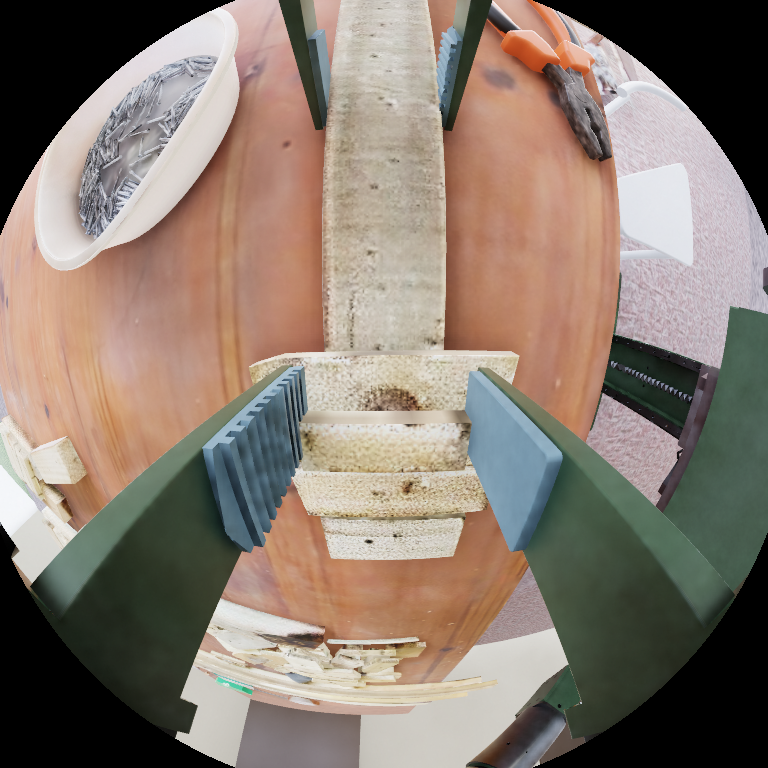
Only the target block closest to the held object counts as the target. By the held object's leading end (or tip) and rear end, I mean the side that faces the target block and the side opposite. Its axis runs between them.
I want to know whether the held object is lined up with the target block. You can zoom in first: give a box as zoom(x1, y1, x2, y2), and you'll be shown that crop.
zoom(150, 210, 580, 640)
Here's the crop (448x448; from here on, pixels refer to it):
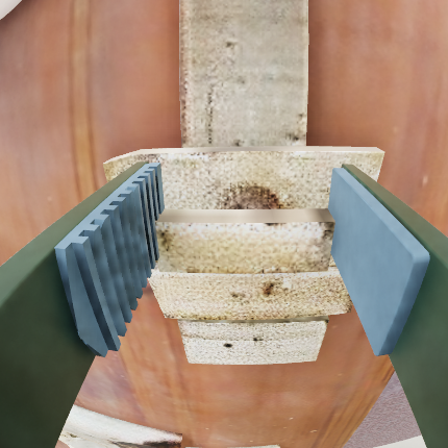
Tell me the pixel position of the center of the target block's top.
(244, 216)
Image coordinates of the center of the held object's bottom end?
(244, 234)
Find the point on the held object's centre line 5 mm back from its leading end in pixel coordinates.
(244, 242)
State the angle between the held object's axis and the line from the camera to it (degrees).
29.4 degrees
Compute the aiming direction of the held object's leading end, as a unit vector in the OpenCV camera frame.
[0.00, -0.33, 0.94]
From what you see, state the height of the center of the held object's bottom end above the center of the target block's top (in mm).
23 mm
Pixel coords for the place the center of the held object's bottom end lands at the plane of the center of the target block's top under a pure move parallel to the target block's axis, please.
(244, 204)
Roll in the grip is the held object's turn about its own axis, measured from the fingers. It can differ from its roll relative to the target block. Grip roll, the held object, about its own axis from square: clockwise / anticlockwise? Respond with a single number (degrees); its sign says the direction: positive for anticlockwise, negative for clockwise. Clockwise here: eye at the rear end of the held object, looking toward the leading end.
0.8
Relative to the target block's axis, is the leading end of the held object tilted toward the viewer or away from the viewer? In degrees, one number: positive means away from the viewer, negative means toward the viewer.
-0.9
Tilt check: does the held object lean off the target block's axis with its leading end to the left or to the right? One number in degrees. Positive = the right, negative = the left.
0.2
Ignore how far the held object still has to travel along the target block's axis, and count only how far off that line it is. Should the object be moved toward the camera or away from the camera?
away from the camera
